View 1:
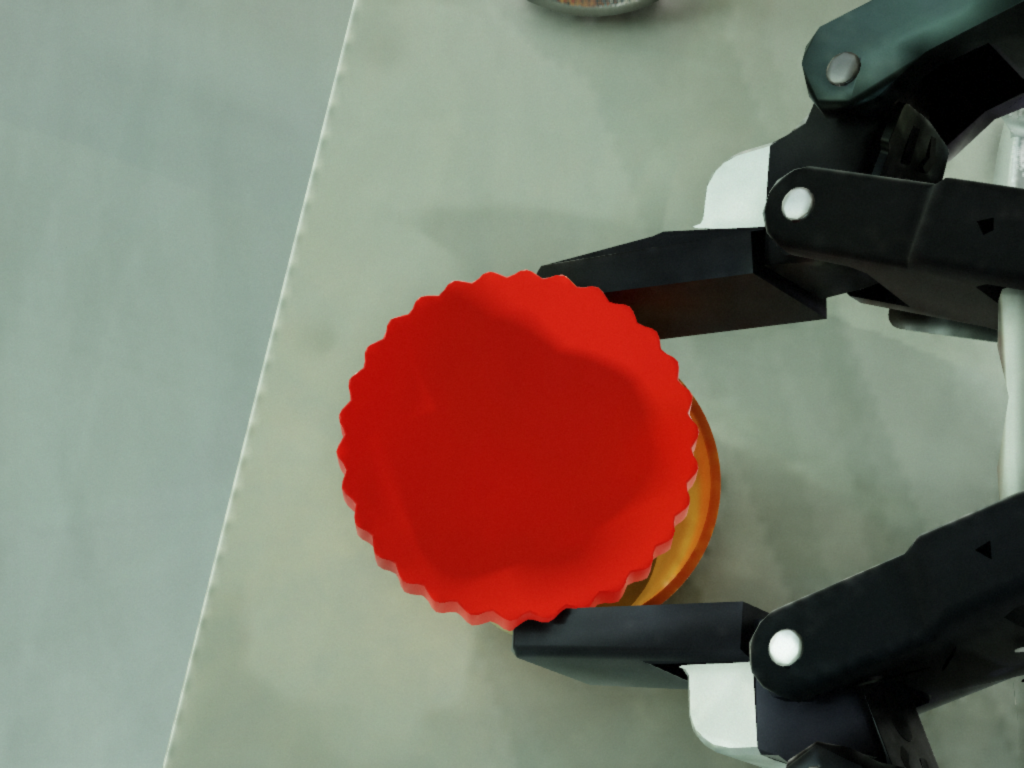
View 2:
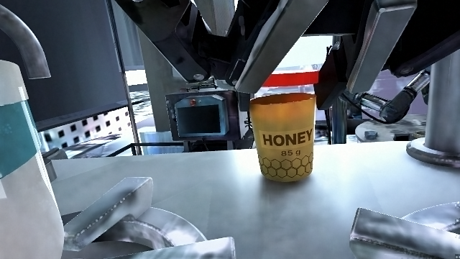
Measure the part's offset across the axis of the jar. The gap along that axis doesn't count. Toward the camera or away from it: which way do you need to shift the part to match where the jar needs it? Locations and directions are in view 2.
Toward
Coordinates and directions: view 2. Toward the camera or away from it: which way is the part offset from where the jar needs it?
Away
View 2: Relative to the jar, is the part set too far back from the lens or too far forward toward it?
Too far back from the lens, 7.1 mm.
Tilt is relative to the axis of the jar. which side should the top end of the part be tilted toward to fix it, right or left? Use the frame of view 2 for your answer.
left
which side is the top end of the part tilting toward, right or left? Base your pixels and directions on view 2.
right
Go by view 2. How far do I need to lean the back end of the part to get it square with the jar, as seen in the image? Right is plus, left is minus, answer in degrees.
-3°
